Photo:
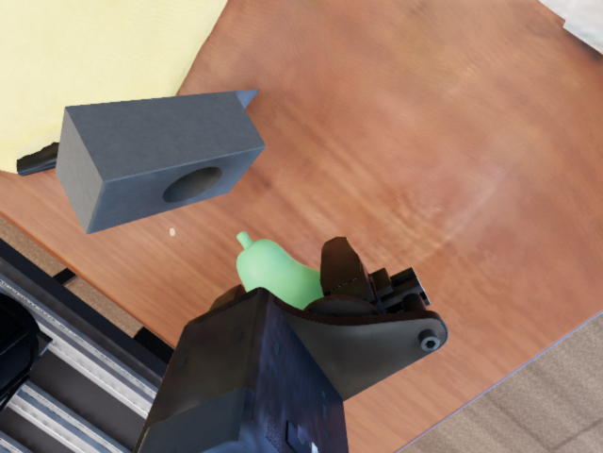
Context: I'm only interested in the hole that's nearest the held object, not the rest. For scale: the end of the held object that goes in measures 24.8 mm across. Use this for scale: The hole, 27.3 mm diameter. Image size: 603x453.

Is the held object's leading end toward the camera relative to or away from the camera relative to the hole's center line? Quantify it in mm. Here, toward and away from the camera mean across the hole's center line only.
1.3 mm away
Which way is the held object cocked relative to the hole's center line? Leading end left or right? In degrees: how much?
6° left
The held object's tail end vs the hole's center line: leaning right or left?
right
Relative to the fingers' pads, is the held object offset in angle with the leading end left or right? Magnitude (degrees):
9° left
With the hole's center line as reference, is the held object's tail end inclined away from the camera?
yes
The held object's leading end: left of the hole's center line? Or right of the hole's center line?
right
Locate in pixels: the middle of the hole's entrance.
(193, 185)
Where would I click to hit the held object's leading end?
(239, 233)
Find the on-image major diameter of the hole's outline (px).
66
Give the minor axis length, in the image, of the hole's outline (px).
23
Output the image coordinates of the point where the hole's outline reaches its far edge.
(198, 194)
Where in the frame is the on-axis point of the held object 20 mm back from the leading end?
(267, 272)
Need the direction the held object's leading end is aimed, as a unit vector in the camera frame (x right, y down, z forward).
[-0.58, -0.81, 0.03]
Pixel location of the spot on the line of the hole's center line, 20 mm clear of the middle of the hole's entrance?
(215, 226)
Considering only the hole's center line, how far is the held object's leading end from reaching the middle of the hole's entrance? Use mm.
27.3 mm
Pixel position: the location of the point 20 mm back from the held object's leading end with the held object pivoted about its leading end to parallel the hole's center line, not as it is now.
(263, 275)
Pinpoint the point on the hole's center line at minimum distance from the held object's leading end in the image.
(223, 241)
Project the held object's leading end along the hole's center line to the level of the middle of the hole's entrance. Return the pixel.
(209, 178)
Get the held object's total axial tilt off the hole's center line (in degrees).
8
